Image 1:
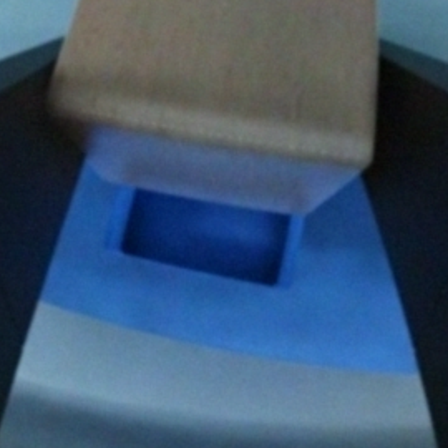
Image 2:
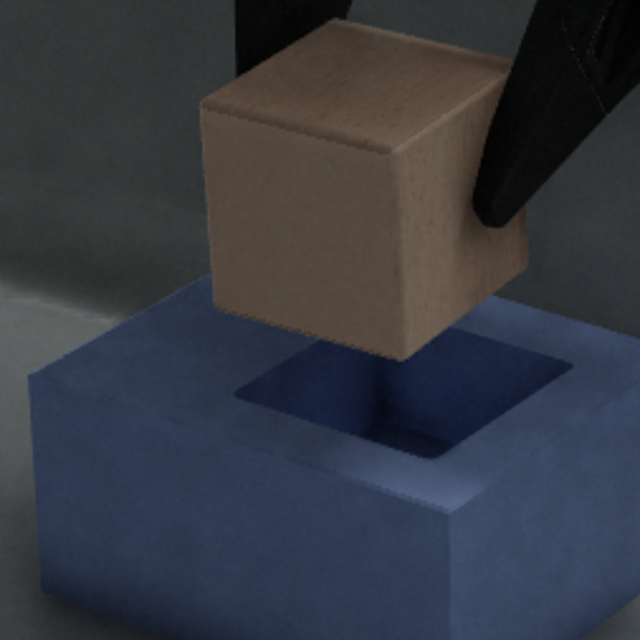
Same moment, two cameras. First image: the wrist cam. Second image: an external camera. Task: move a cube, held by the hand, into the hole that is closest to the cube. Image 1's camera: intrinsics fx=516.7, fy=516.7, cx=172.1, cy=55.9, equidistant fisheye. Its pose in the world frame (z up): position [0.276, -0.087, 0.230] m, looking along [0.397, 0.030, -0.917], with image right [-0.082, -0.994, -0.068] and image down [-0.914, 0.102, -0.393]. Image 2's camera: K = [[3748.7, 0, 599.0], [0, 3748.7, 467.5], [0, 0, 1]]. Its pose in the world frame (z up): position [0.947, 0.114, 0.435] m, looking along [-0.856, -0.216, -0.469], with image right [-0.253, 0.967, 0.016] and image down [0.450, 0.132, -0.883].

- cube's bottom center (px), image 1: [221, 100]
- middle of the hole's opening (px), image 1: [216, 178]
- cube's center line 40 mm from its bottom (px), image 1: [229, 7]
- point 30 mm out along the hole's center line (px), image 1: [218, 154]
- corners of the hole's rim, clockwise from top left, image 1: [148, 72], [323, 106], [290, 291], [101, 250]
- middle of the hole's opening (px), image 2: [404, 379]
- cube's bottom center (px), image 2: [372, 290]
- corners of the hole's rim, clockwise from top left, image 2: [228, 395], [378, 304], [577, 364], [432, 461]
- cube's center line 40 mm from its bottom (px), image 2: [363, 104]
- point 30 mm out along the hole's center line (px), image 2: [403, 244]
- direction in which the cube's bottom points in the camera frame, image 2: [0.01, 0.86, 0.50]
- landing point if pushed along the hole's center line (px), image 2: [374, 406]
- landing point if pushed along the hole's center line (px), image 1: [219, 130]
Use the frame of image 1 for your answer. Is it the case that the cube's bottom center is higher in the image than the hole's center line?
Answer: yes
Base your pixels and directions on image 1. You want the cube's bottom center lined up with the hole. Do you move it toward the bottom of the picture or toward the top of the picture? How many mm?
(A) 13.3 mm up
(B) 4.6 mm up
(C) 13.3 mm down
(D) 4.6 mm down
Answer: C
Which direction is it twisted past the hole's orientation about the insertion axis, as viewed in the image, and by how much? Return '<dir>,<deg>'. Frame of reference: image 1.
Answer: counterclockwise,2
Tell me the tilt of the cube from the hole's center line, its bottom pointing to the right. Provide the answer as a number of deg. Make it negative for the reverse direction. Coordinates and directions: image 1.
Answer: -1
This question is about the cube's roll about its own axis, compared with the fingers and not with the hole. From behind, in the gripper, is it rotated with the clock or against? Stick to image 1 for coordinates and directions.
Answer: with
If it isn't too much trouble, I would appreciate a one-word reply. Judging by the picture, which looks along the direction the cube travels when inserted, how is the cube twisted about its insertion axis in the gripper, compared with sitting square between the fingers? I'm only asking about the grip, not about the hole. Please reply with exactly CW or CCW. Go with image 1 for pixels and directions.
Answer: CW
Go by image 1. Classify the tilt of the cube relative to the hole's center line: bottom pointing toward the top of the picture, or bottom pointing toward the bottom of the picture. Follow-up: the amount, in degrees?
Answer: down, 3 degrees
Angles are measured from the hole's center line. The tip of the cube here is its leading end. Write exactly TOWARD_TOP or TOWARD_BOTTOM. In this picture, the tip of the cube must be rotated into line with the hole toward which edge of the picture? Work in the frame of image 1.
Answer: TOWARD_TOP
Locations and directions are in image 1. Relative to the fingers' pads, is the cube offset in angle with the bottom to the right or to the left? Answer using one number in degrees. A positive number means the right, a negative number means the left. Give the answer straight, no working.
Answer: 0
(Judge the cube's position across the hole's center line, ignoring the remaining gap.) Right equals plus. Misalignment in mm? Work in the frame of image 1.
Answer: 1.1 mm
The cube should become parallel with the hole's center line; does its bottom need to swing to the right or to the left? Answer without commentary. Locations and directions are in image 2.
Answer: left
